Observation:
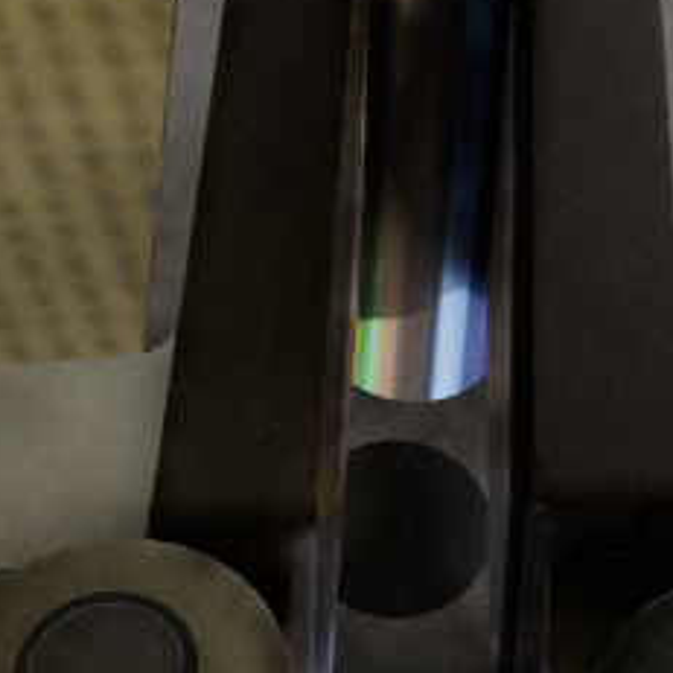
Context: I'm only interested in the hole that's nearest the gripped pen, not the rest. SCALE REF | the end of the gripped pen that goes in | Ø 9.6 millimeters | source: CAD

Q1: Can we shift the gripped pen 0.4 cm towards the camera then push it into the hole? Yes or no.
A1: No. Swing the gripped pen's rear end 15 degrees towards the camera, pivoting on its leading end. Then make that move, and push it straight in.
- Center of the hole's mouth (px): (395, 526)
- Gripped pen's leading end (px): (410, 350)
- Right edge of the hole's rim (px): (492, 533)
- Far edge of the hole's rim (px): (402, 440)
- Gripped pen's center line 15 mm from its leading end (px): (426, 142)
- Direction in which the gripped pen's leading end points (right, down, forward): [-0.08, 0.78, 0.62]

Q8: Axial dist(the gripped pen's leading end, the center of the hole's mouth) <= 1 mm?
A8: No
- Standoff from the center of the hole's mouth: 1.5 cm
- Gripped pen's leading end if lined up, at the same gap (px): (405, 404)
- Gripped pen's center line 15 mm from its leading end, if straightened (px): (422, 198)
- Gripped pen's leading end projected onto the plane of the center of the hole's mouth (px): (400, 475)
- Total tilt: 15 degrees
